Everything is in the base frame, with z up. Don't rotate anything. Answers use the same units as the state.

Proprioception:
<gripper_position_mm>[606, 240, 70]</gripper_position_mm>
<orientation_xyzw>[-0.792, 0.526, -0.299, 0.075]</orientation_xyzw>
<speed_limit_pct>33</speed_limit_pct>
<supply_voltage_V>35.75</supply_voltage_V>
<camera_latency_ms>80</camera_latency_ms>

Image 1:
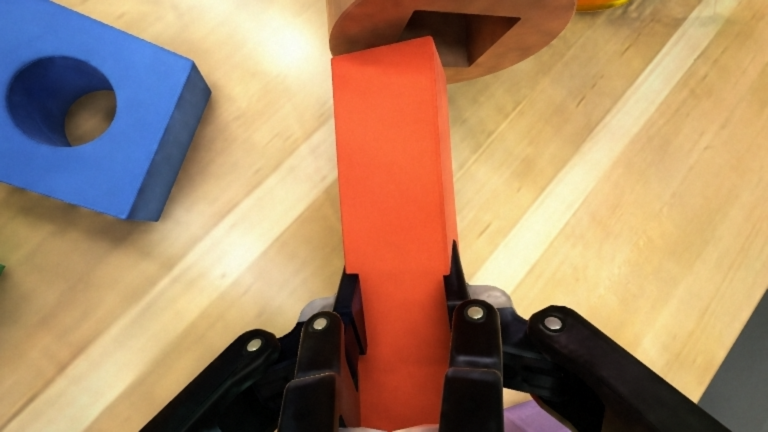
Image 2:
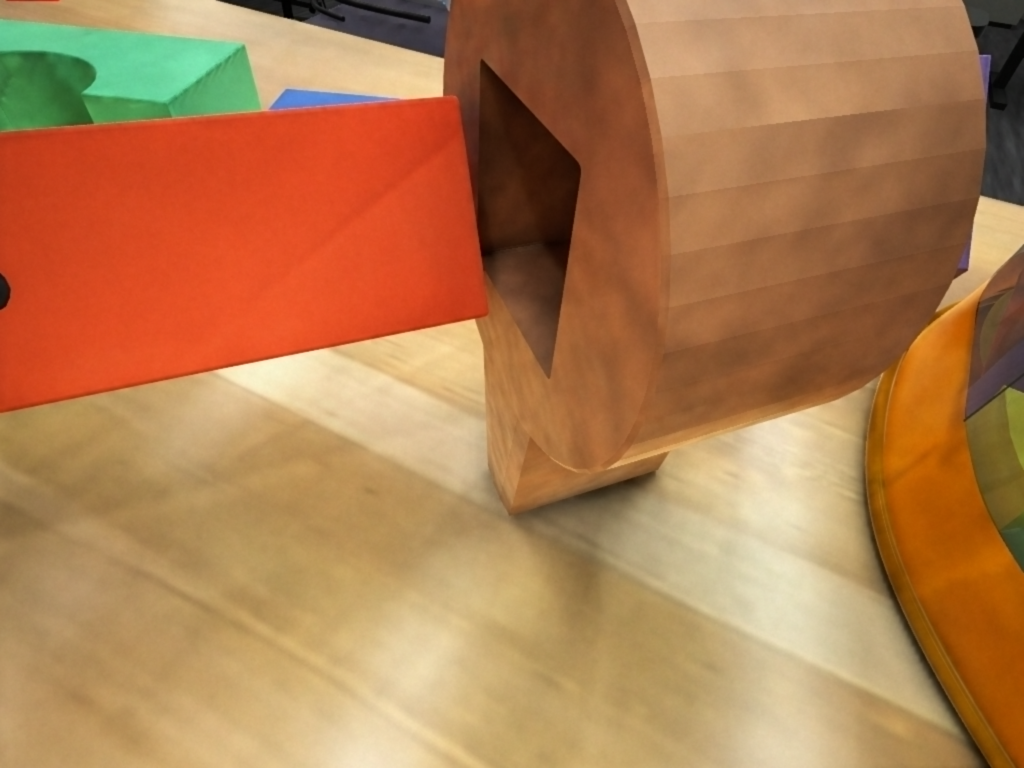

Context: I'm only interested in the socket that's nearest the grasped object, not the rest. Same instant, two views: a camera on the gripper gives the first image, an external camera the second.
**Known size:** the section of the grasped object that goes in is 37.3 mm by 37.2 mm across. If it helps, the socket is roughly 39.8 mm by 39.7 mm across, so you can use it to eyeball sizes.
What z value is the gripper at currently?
70 mm
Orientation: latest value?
[-0.792, 0.526, -0.299, 0.075]
